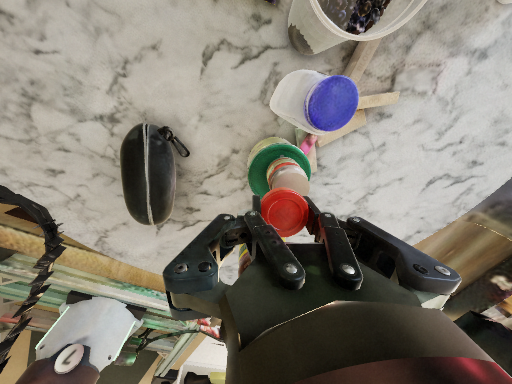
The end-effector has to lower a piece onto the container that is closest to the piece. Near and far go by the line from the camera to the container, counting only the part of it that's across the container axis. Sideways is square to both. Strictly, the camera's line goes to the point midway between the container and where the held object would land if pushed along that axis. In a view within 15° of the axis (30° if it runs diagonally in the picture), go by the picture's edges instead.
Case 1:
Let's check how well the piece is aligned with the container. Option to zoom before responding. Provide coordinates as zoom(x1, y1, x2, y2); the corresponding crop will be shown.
zoom(230, 130, 340, 240)
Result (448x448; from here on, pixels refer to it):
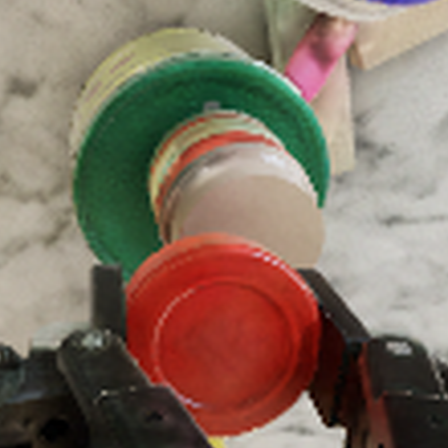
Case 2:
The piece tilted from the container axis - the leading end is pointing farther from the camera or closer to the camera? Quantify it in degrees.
Farther, 13 degrees
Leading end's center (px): (210, 325)
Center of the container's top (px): (251, 244)
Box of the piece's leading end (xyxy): [116, 233, 304, 411]
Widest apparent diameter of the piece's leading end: 190 px
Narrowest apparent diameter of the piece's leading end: 176 px
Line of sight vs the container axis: 30 degrees
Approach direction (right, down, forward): [-0.06, -0.45, 0.89]
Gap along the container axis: 28.8 mm
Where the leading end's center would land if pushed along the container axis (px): (190, 267)
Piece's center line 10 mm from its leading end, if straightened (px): (219, 350)
